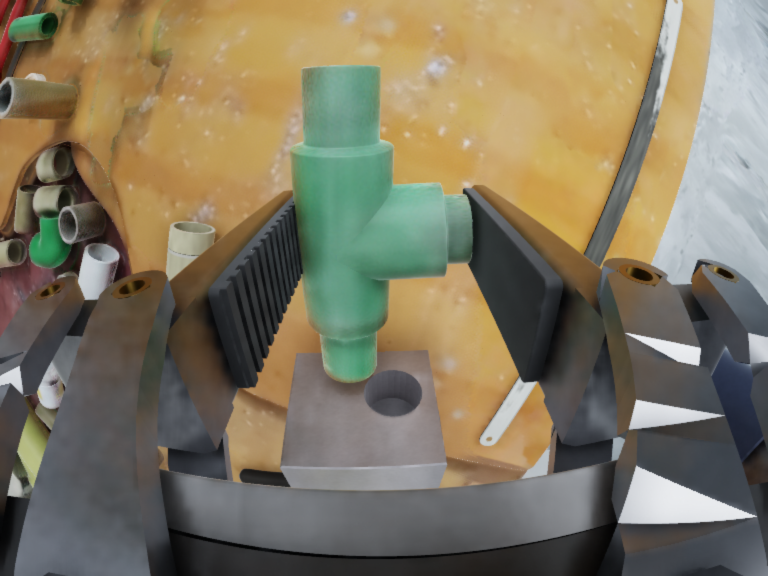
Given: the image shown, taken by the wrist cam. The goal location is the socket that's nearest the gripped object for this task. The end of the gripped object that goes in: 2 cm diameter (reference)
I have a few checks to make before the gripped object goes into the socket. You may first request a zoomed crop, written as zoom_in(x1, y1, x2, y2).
zoom_in(200, 200, 470, 470)
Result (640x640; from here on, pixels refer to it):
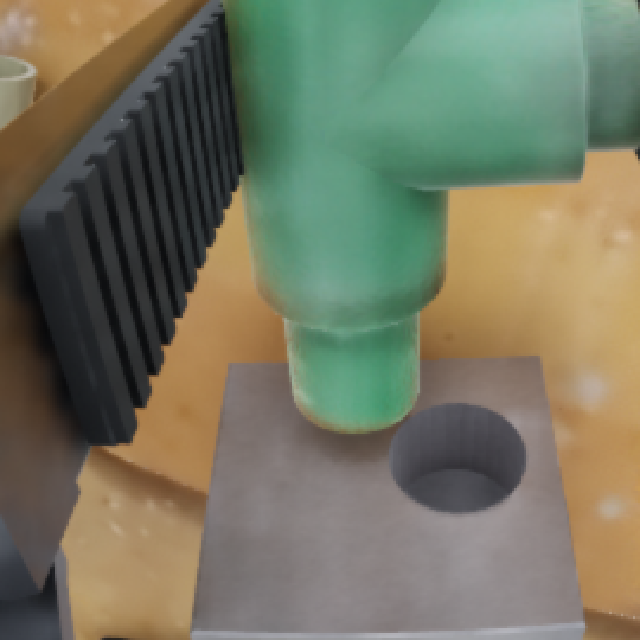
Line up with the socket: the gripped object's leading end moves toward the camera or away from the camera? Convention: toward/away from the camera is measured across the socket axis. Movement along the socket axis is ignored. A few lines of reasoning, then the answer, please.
Leading end at [355, 389], socket at [457, 455]
Gap along the axis ≈ 16.2 mm
Pushed straight in, it lands at [361, 449]
Its miss has a component of 8.9 px away from the camera
Scale that way ≈ 4.68 px/mm
Offset = 8.9 / 4.68 = 1.9 mm
Final answer: toward
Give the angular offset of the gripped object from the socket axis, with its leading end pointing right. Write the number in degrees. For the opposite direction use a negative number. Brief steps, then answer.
Leading end at [355, 389]
50 mm back along its center line: [338, 102]
If it were straight, that would be at [333, 116]
The difference has a component of 3.8 px right
At about 8.16 px/mm, that's 3.8 / 8.16 = 0.5 mm
Its rear end leans asin(0.5 / 50) = 1° that way, so its leading end points left
Final answer: -1
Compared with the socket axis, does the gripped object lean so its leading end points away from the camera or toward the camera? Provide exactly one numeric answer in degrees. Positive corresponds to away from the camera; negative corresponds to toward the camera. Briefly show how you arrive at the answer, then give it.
Leading end at [355, 389]
50 mm back along its center line: [338, 102]
If it were straight, that would be at [333, 116]
The difference has a component of 15.1 px away from the camera
At about 4.26 px/mm, that's 15.1 / 4.26 = 3.5 mm
Its rear end leans asin(3.5 / 50) = 4° that way, so its leading end points toward the camera
Final answer: -4
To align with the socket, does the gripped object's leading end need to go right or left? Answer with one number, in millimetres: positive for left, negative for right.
-16.3
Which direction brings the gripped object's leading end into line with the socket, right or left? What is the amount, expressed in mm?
16.3 mm right
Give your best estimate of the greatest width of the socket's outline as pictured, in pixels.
138
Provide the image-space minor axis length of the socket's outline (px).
110
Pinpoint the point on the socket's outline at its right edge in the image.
[526, 452]
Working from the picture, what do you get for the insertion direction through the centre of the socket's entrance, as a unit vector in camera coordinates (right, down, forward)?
[-0.01, 0.79, 0.61]
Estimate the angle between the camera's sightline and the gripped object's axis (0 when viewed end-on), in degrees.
44
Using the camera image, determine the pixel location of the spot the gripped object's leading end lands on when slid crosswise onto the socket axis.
[460, 395]
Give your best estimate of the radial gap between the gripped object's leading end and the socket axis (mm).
16.4
